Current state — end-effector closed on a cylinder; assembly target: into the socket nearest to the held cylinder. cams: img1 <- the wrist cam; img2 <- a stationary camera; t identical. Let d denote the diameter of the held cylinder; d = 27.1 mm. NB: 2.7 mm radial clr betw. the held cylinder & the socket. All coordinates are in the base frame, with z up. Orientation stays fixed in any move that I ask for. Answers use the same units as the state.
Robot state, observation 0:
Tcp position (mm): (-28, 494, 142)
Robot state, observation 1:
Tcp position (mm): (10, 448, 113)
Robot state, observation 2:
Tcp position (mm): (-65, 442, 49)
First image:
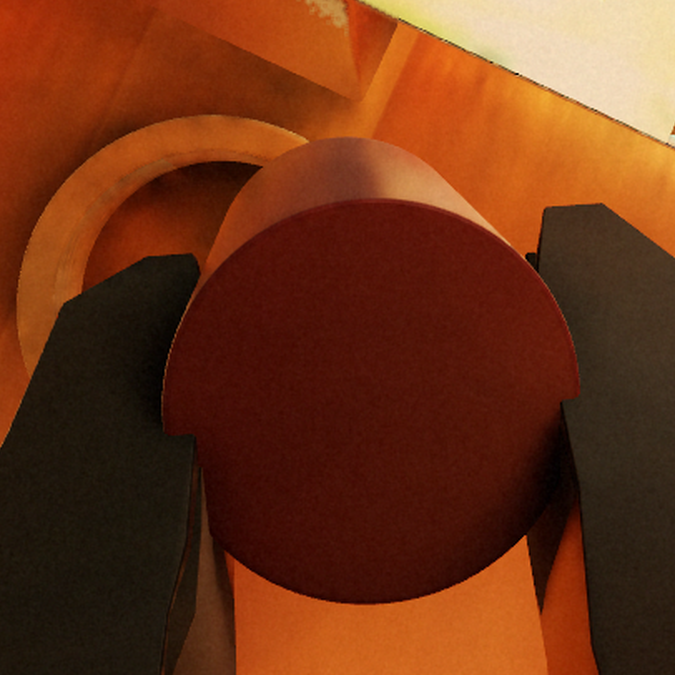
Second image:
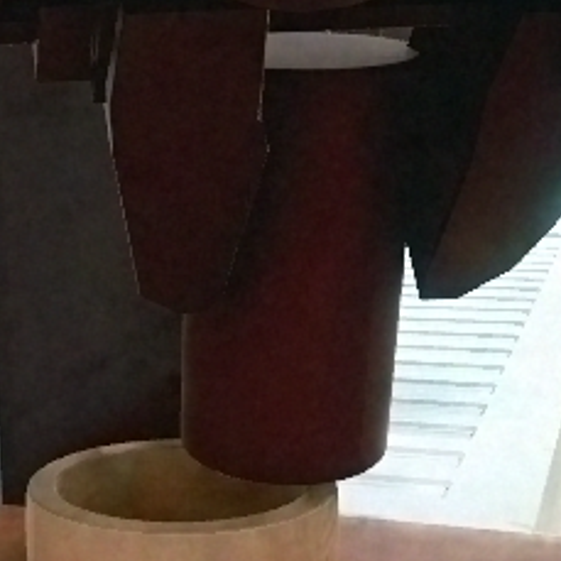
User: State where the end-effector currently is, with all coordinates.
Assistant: (-65, 442, 49)
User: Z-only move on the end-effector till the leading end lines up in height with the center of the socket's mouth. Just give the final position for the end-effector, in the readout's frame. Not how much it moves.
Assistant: (-65, 442, 45)
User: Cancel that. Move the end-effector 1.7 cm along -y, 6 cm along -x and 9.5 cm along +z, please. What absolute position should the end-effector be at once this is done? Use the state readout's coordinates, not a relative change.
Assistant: (-125, 425, 144)
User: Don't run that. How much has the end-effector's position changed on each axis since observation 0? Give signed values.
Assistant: (-37, -52, -93)
